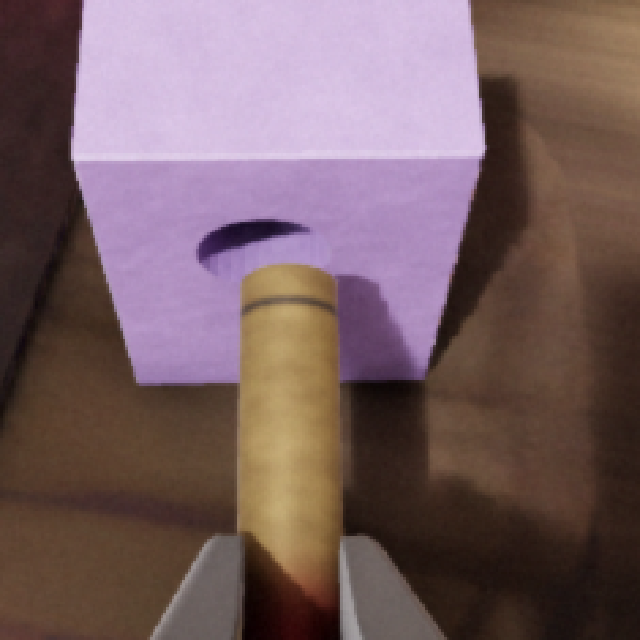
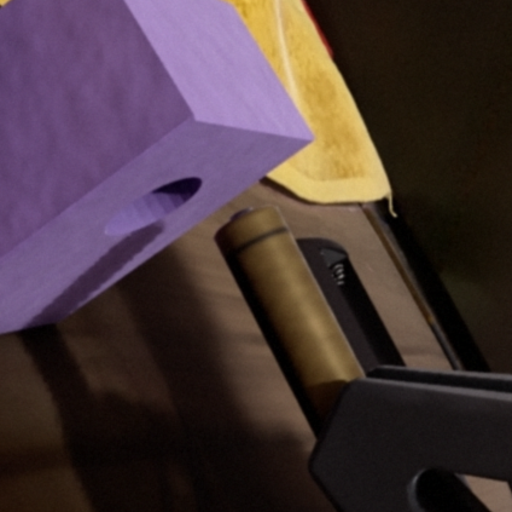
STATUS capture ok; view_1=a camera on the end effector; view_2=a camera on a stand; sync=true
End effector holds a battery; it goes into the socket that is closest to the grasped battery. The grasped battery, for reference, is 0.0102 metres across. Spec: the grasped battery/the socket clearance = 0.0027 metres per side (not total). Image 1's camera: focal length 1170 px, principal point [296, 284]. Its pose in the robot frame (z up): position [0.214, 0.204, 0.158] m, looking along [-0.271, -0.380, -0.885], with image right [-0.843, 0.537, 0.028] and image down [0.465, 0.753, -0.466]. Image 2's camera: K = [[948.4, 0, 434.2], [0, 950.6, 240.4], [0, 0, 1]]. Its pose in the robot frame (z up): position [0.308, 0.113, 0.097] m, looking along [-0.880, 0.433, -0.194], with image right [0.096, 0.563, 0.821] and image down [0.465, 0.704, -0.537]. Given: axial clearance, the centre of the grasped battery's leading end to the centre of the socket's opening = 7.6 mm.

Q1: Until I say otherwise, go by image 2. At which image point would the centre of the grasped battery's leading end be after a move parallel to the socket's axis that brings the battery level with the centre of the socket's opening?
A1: [214, 170]
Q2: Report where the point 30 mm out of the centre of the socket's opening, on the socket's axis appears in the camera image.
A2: [259, 382]
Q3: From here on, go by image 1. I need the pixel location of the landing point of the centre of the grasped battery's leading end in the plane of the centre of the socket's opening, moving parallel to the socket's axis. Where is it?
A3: [287, 209]
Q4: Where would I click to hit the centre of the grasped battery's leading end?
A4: [288, 271]
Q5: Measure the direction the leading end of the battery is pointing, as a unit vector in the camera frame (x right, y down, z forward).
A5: [-0.01, -0.91, 0.40]
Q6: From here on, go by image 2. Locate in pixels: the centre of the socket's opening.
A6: [154, 206]
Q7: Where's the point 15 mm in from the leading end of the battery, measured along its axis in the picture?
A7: [287, 304]
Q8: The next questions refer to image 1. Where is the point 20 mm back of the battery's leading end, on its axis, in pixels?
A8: [289, 455]
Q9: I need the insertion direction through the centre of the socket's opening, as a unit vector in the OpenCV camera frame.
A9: [-0.02, -0.88, 0.47]
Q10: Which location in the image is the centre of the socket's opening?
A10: [264, 254]
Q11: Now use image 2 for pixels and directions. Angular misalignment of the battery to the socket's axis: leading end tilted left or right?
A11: right
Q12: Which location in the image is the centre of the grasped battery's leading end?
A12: [240, 213]
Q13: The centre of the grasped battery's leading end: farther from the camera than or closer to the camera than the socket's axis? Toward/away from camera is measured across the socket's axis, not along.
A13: closer
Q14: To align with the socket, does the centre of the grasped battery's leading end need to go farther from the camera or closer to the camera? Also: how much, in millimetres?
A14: 1.4 mm farther
